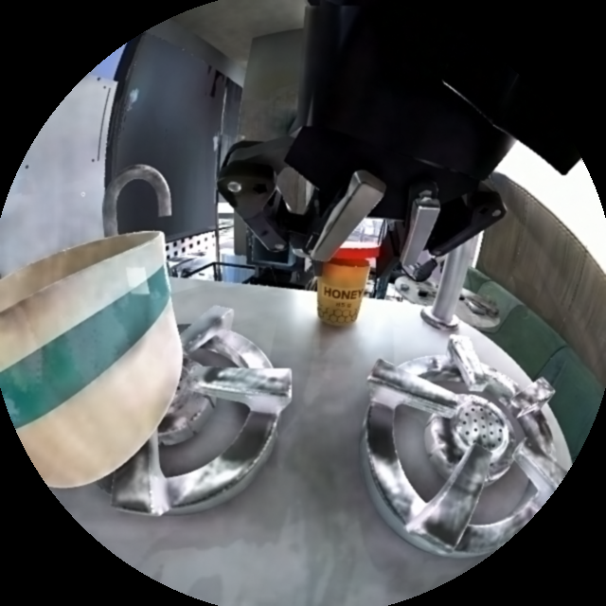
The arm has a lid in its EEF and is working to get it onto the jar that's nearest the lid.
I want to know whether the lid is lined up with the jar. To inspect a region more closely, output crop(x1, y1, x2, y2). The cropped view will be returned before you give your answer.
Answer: crop(290, 200, 400, 310)
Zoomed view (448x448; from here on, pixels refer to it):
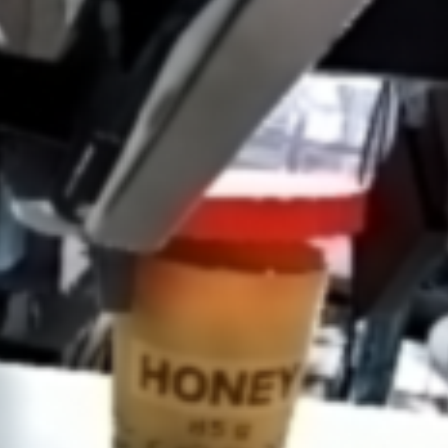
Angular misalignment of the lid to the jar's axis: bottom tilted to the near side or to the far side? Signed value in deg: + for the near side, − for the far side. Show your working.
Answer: If it were straight, the lid would be seen about 78° from end-on
It's seen about 81° from end-on
Its rear end leans 81 - 78 = 3° to the far side, so its bottom points to the near side
=> +3
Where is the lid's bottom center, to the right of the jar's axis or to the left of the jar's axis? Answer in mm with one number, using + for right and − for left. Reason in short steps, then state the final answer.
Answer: Bottom at (240, 219), jar at (221, 241)
Gap along the axis ≈ 4.9 mm
Pushed straight on, it lands at (238, 243)
Its miss has a component of 16.6 px right
Scale that way ≈ 4.95 px/mm
Offset = 16.6 / 4.95 = 3.4 mm
=> +3.4
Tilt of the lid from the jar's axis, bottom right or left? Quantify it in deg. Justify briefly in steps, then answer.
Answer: Bottom at (240, 219)
10 mm back along its center line: (241, 170)
If it were straight, that would be at (246, 171)
The difference has a component of 5.0 px left
At about 5.06 px/mm, that's 5.0 / 5.06 = 1.0 mm
Its rear end leans asin(1.0 / 10) = 6° that way, so its bottom points right
=> 6° right
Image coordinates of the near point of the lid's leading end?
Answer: (238, 241)
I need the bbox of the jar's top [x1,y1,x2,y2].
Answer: [109, 215, 332, 273]
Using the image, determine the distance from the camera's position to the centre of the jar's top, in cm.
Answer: 18.0 cm
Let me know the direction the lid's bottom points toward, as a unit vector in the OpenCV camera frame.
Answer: [0.03, 0.93, 0.37]
